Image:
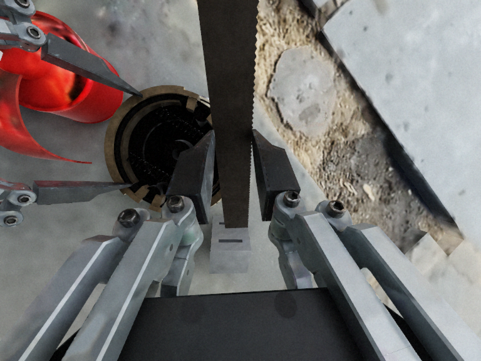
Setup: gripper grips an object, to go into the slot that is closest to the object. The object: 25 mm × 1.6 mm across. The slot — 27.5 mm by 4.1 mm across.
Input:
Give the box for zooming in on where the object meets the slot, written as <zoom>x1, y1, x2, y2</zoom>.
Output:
<zoom>170, 140, 310, 280</zoom>
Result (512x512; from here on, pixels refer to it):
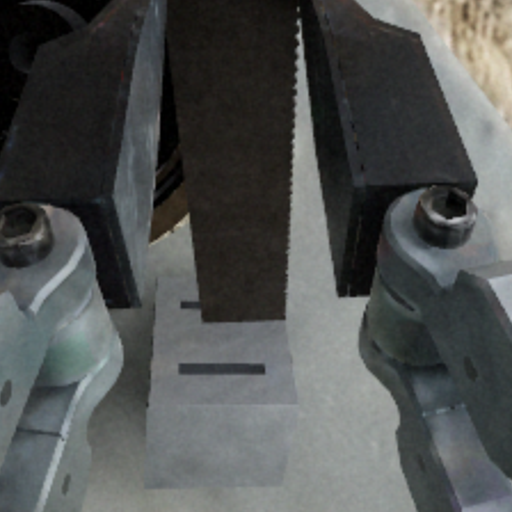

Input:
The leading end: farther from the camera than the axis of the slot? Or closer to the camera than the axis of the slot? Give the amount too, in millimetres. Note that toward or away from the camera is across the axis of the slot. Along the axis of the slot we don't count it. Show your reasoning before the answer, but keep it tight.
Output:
Leading end at (244, 319), slot at (222, 368)
Gap along the axis ≈ 23.9 mm
Pushed straight in, it lands at (236, 372)
Its miss has a component of 2.1 px closer to the camera
Scale that way ≈ 2.57 px/mm
Offset = 2.1 / 2.57 = 0.8 mm
Final answer: Closer, 0.8 mm

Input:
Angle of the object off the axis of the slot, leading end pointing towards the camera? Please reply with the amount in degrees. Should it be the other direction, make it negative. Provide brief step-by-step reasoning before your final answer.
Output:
Leading end at (244, 319)
50 mm back along its center line: (240, 209)
If it were straight, that would be at (264, 181)
The difference has a component of 25.8 px closer to the camera
At about 2.29 px/mm, that's 25.8 / 2.29 = 11.3 mm
Its back end leans asin(11.3 / 50) = 13° that way, so its leading end points farther from the camera
Final answer: -13

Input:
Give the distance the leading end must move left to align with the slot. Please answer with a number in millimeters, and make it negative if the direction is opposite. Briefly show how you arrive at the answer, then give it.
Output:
Leading end at (244, 319), slot at (222, 368)
Gap along the axis ≈ 23.9 mm
Pushed straight in, it lands at (236, 372)
Its miss has a component of 14.3 px right
Scale that way ≈ 3.13 px/mm
Offset = 14.3 / 3.13 = 4.6 mm
Final answer: 4.6

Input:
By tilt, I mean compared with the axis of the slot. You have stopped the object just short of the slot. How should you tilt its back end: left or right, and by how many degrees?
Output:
Right, 6°

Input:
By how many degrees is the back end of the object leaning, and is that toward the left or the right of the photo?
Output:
6°, toward the left.

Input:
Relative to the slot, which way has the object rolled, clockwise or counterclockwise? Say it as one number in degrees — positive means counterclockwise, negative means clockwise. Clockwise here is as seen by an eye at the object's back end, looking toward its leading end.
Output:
-2
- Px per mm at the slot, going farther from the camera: 2.6
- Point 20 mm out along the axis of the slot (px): (228, 324)
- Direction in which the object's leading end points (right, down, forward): [0.00, 0.73, 0.69]
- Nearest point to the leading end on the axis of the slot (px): (229, 315)
